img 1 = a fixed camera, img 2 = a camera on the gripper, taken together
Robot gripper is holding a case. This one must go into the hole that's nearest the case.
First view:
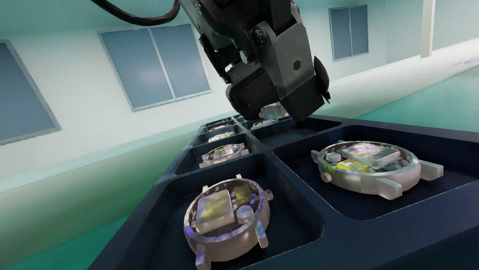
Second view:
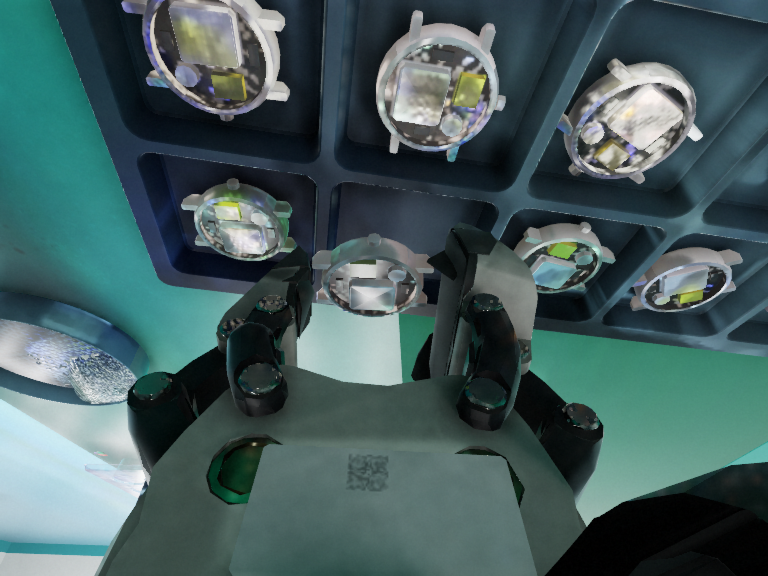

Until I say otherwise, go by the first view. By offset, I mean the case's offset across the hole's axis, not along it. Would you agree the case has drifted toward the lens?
Yes
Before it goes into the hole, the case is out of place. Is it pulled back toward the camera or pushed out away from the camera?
Pulled back
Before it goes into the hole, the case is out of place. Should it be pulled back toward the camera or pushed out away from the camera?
Pushed out
